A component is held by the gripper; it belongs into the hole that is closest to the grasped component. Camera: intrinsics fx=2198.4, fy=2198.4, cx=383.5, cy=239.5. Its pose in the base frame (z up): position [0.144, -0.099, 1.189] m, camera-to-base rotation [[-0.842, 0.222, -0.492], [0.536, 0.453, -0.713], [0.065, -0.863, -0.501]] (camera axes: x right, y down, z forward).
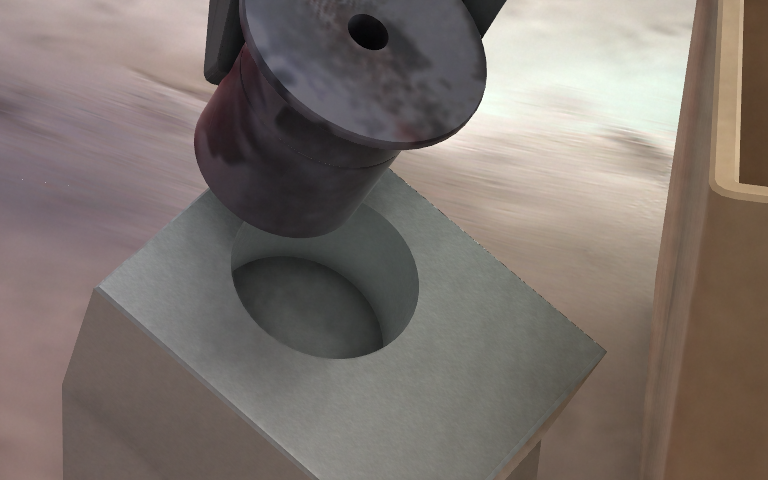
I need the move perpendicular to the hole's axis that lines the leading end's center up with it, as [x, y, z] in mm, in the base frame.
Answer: [-3.5, 18.1, -10.2]
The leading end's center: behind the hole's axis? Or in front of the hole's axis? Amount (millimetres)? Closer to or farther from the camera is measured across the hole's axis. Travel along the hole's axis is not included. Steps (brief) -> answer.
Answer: Leading end at (276, 164), hole at (325, 272)
Gap along the axis ≈ 9.3 mm
Pushed straight in, it lands at (266, 189)
Its miss has a component of 50.1 px away from the viewer
Scale that way ≈ 4.23 px/mm
Offset = 50.1 / 4.23 = 11.8 mm
Answer: Behind, 11.8 mm
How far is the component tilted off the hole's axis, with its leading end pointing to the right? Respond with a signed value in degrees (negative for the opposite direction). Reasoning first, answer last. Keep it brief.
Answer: Leading end at (276, 164)
30 mm back along its center line: (338, 75)
If it were straight, that would be at (314, 76)
The difference has a component of 20.9 px to the right
At about 5.48 px/mm, that's 20.9 / 5.48 = 3.8 mm
Its back end leans asin(3.8 / 30) = 7° that way, so its leading end points to the left
Answer: -7
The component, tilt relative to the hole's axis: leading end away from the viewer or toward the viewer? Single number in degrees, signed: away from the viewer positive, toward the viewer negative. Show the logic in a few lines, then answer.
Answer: If it were straight, the component would be seen about 36° from end-on
It's seen about 41° from end-on
Its back end leans 41 - 36 = 5° away from the viewer, so its leading end points toward the viewer
Answer: -5
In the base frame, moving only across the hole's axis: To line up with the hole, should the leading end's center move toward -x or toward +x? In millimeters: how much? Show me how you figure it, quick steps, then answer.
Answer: Move to the right ≈ 17.4 mm, along [-0.69, 0.65, -0.32]
Move away from the viewer ≈ -11.8 mm, along [-0.72, -0.58, 0.39]
x: 17.4 × -0.69 + -11.8 × -0.72 = -3.5 mm
Answer: -x, 3.5 mm
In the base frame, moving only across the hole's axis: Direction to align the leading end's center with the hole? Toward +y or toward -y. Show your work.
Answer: Move to the right ≈ 17.4 mm, along [-0.69, 0.65, -0.32]
Move away from the viewer ≈ -11.8 mm, along [-0.72, -0.58, 0.39]
y: 17.4 × 0.65 + -11.8 × -0.58 = 18.2 mm
Answer: +y
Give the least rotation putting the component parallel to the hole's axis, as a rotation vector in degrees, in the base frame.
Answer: [2, 8, -5]
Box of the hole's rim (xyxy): [231, 190, 418, 359]
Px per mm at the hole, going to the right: 5.1
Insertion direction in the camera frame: [-0.27, 0.51, 0.82]
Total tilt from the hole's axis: 9°
